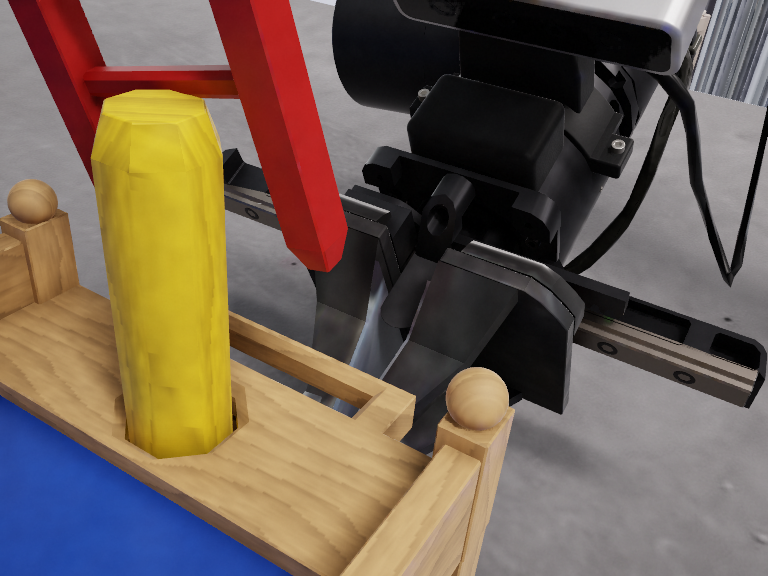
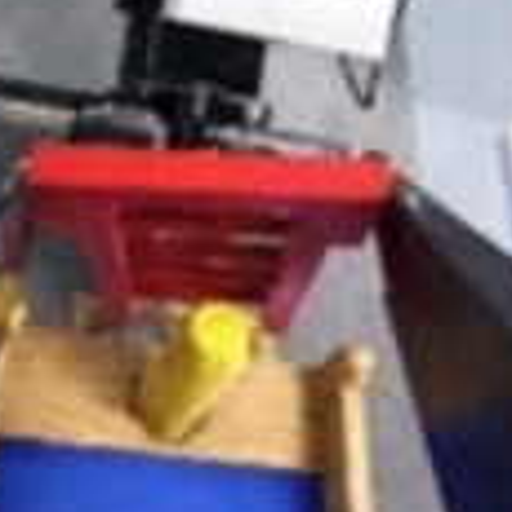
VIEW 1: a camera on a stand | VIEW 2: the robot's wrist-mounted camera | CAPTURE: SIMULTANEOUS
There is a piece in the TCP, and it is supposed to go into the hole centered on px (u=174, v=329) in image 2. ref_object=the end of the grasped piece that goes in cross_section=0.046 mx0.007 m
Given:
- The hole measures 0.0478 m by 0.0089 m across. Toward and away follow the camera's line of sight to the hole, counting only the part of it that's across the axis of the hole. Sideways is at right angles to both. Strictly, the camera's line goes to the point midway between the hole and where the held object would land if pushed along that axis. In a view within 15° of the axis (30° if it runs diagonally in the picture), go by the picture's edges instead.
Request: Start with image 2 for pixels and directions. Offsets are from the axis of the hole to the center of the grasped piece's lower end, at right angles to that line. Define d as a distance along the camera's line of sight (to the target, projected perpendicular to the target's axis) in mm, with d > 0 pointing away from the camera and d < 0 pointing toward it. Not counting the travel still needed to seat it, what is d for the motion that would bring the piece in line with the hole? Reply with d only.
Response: 7.1

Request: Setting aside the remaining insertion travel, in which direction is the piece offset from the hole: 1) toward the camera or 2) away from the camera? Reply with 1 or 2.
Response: 1

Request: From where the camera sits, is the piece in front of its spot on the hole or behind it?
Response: in front

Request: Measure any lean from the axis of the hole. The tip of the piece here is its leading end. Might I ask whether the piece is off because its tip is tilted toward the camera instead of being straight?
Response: No

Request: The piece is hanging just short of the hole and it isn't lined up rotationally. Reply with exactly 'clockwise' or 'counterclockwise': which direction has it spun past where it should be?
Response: counterclockwise

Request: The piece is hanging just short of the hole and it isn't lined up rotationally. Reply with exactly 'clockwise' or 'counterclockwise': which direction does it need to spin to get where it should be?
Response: clockwise

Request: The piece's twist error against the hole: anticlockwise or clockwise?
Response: The twist error is anticlockwise.

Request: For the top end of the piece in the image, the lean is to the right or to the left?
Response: left

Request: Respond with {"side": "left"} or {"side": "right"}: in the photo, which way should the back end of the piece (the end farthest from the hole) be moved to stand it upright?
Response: {"side": "right"}

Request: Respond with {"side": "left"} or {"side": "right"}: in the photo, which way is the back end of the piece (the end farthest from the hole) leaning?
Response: {"side": "left"}
